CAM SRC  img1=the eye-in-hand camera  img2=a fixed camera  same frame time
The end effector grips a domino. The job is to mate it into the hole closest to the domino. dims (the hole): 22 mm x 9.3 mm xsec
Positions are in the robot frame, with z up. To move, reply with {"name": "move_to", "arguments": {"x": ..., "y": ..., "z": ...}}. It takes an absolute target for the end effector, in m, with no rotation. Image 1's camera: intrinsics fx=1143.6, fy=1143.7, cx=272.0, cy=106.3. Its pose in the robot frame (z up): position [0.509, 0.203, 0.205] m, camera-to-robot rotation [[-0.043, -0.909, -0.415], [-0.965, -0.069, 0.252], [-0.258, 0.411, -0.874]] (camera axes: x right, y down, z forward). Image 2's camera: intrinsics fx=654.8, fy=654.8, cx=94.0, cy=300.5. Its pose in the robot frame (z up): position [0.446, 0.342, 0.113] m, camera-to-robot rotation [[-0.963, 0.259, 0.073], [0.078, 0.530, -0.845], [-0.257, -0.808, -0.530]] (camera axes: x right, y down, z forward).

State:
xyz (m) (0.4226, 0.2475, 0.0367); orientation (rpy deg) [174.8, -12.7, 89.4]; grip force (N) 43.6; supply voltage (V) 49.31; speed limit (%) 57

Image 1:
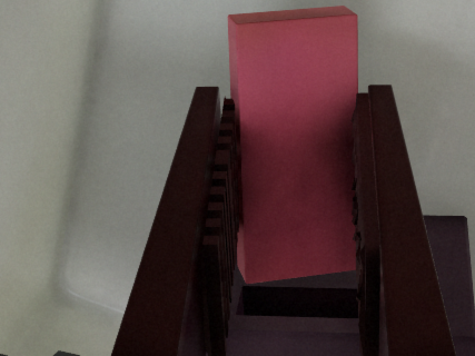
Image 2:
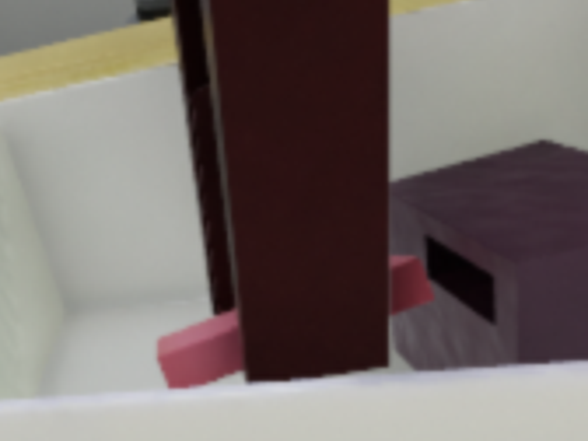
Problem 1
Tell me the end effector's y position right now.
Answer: 0.2475
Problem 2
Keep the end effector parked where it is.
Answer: {"name": "move_to", "arguments": {"x": 0.4226, "y": 0.2475, "z": 0.0367}}
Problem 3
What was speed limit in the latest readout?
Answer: 57%
